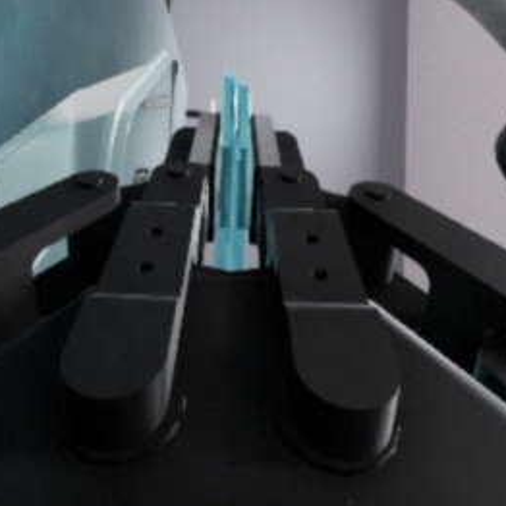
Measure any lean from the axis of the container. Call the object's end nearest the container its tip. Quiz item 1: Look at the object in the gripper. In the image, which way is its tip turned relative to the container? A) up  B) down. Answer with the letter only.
B
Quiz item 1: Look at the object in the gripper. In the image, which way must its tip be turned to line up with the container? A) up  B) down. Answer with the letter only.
A
